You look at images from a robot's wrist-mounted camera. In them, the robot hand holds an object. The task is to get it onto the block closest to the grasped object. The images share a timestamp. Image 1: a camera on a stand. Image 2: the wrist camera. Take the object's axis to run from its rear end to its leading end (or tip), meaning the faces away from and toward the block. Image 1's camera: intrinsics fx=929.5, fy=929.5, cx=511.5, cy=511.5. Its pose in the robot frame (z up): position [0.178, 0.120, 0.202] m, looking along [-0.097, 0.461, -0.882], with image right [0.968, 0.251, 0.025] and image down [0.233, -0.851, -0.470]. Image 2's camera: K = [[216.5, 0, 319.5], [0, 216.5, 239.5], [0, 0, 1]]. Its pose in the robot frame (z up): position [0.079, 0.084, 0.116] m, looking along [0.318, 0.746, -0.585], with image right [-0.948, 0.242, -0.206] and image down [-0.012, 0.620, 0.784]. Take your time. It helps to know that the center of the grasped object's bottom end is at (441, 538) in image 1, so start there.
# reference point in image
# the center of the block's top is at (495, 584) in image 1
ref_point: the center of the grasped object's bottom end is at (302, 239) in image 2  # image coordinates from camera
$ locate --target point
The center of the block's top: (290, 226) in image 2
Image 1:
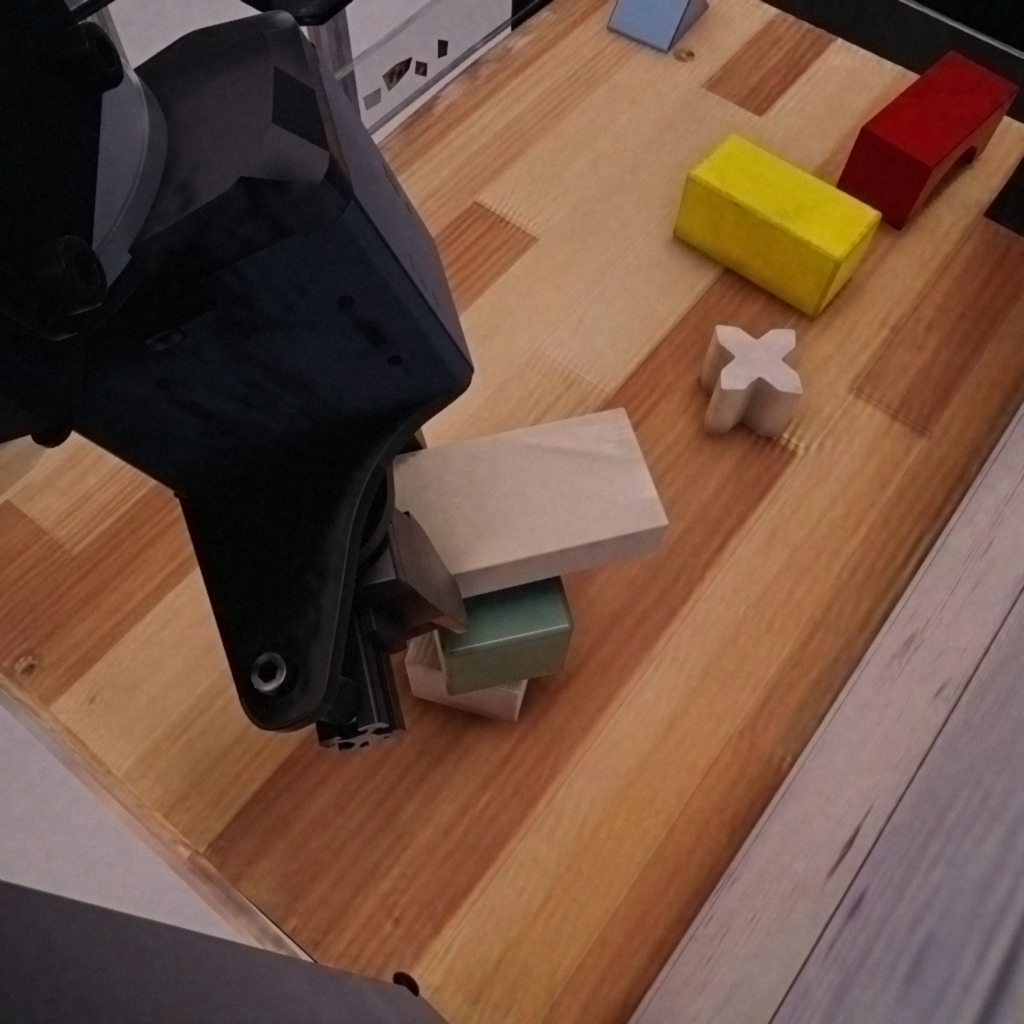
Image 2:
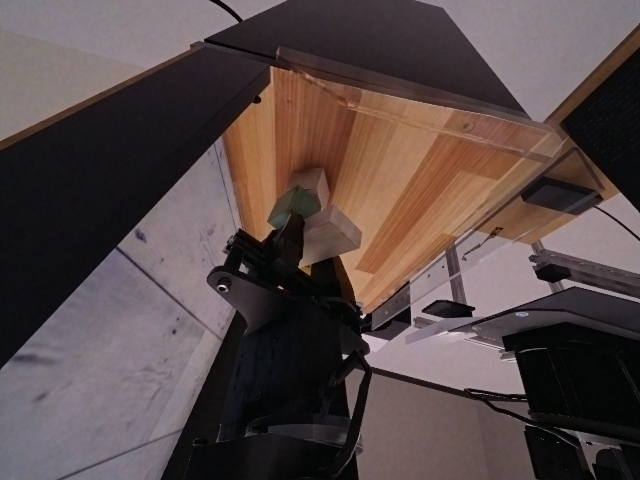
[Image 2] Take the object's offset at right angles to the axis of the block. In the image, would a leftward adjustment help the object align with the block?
Yes
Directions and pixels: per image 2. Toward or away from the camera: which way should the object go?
Away from the camera
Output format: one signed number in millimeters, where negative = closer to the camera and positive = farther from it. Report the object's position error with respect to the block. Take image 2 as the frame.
-5
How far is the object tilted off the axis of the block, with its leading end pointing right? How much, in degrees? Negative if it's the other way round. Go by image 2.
1
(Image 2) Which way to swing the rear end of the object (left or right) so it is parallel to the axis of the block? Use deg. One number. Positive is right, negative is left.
1
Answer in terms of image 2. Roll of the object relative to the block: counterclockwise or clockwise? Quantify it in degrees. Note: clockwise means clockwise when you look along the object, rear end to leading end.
counterclockwise, 1°
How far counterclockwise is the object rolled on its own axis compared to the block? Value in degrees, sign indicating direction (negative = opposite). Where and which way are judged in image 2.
1
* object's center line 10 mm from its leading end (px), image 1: (439, 517)
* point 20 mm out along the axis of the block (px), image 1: (496, 544)
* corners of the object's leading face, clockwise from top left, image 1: (223, 524), (617, 439), (659, 552), (241, 651)
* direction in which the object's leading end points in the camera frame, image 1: [-0.03, 0.46, 0.89]
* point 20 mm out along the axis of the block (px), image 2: (282, 246)
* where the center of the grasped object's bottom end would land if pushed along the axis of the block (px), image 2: (306, 228)
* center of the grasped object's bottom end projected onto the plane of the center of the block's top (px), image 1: (443, 560)
